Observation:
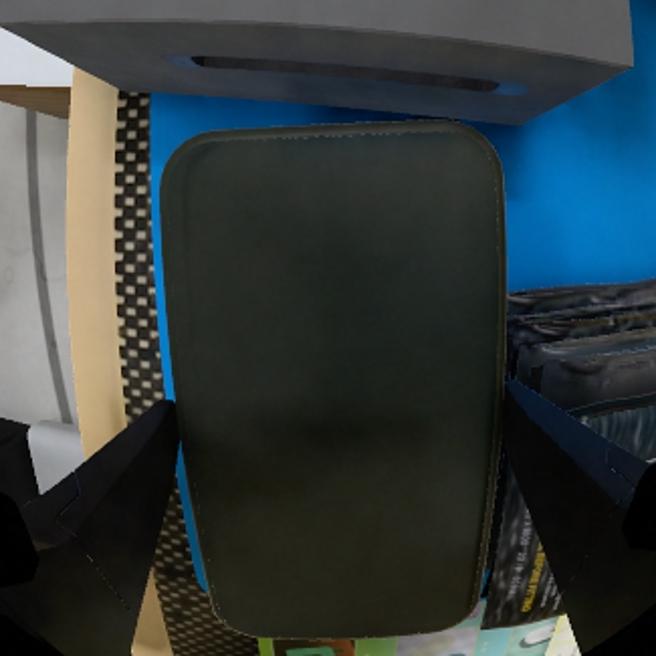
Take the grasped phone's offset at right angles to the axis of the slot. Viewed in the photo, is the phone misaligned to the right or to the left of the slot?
Left
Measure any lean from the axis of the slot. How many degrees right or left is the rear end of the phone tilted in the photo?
8° right.
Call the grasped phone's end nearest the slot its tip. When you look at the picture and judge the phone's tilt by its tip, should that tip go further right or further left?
The tip should go further right.
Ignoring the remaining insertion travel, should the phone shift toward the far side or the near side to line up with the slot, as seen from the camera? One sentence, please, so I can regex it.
It should shift toward the far side.
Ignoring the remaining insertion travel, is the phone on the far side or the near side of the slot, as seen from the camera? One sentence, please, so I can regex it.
It is on the near side.
